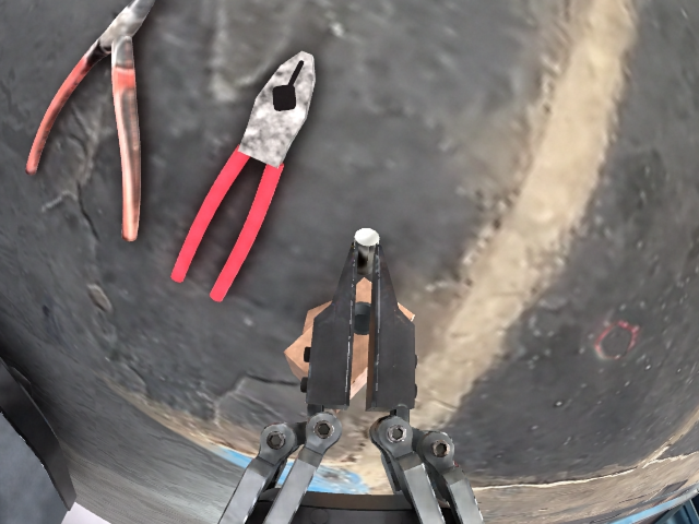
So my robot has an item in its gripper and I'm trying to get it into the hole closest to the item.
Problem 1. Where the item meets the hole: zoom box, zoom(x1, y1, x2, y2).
zoom(260, 210, 400, 350)
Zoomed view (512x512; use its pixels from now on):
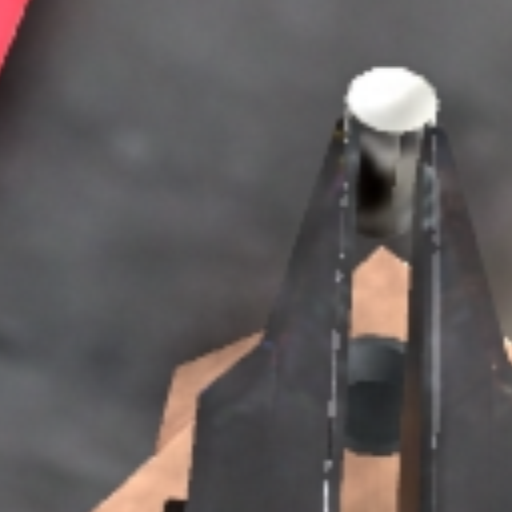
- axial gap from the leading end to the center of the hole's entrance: 33.1 mm
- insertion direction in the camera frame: [-0.03, 0.59, 0.81]
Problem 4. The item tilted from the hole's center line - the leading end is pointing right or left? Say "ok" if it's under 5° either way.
ok
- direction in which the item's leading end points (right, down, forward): [-0.05, 0.63, 0.78]
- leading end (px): (378, 206)
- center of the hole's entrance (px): (375, 394)
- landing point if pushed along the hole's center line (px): (362, 347)
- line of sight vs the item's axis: 39°
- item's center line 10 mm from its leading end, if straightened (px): (384, 152)
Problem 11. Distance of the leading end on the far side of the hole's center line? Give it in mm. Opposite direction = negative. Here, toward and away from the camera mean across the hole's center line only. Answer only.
+6.9
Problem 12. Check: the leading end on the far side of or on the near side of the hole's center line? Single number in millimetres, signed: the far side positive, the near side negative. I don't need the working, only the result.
+6.9
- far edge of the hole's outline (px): (381, 345)
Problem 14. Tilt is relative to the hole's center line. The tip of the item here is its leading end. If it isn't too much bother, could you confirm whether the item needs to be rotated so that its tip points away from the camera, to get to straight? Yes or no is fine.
Yes
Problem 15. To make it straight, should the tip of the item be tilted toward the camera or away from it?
The tip should be tilted 3° away from the camera.
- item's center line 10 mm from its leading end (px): (386, 148)
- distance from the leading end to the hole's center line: 7.3 mm
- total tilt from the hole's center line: 3°
